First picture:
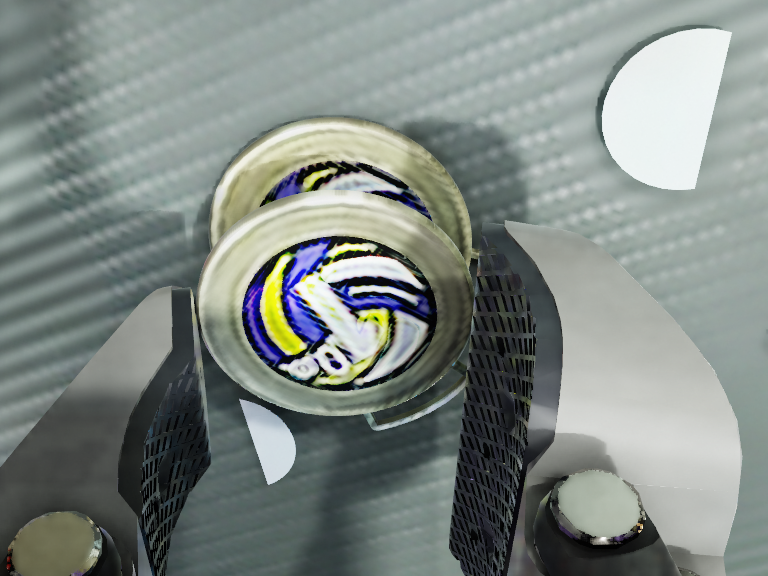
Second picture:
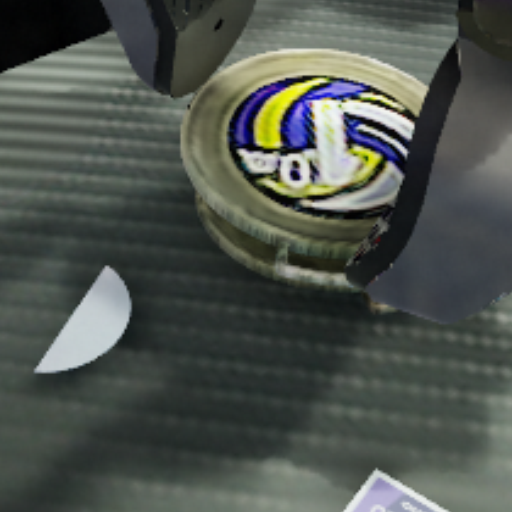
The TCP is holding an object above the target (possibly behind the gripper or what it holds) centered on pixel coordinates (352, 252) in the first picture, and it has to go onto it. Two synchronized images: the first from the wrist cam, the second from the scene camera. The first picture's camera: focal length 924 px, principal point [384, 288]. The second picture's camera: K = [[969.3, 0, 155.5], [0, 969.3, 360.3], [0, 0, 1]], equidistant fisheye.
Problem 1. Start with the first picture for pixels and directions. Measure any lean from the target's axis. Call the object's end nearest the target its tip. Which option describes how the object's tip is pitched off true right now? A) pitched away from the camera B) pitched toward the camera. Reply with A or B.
B
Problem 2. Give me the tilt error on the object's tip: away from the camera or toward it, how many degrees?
Toward the camera, 3°
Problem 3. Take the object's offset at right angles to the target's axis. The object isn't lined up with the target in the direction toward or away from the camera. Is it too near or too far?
Too far
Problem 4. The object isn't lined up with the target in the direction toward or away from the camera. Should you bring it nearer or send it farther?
Nearer
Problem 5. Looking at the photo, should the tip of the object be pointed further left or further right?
It should be pointed further right.
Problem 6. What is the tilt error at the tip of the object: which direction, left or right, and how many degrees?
Left, 6°
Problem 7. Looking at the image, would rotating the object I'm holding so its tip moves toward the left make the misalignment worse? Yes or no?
Yes
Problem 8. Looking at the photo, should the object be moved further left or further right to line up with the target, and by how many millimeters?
Further left, 1 mm
